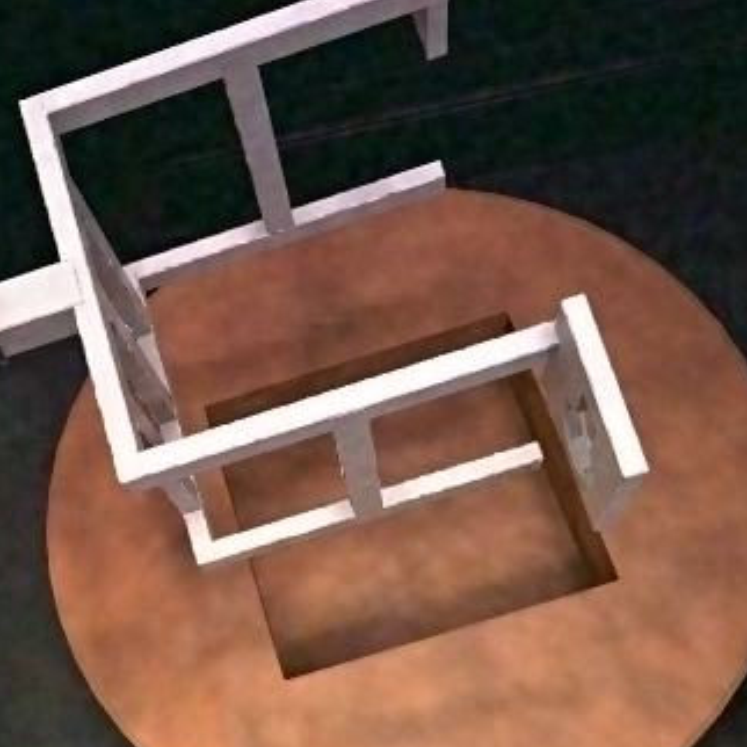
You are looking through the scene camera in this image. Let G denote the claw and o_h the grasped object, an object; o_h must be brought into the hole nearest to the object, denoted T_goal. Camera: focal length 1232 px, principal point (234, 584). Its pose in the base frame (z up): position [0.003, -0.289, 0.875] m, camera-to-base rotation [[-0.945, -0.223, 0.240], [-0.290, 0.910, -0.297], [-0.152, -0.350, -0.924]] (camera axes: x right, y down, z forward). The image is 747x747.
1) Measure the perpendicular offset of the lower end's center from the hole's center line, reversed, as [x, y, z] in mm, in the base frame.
[-17.6, 7.6, 0.0]
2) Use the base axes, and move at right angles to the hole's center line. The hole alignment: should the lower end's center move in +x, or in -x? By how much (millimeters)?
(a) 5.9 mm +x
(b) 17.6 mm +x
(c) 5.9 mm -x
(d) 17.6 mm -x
d
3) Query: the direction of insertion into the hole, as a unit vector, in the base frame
[0.00, 0.00, -1.00]
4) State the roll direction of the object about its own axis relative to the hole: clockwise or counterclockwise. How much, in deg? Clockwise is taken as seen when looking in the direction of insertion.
0.9° clockwise
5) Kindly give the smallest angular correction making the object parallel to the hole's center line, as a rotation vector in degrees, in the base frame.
[10, 3, 0]
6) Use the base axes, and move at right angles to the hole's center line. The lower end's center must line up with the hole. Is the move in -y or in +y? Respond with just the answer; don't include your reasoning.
+y
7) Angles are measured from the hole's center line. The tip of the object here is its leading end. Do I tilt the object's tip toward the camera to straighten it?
Yes.
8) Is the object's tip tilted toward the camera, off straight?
No.
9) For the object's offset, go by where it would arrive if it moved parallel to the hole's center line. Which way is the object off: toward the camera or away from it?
Away from the camera, 13.4 mm.
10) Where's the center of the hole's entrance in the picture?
(400, 488)
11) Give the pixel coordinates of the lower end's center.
(323, 371)
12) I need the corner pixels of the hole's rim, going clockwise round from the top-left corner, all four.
(203, 406), (507, 311), (619, 580), (283, 681)
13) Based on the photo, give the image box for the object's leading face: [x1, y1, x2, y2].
[122, 175, 541, 572]
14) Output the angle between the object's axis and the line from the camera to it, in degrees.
20.7
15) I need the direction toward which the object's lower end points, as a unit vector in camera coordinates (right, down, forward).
[0.16, 0.18, 0.97]
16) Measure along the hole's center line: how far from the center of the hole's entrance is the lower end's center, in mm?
34.1 mm
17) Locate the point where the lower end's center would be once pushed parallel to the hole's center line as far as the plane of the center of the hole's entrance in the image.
(335, 444)
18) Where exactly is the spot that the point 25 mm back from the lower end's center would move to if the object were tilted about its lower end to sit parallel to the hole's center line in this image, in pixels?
(312, 304)
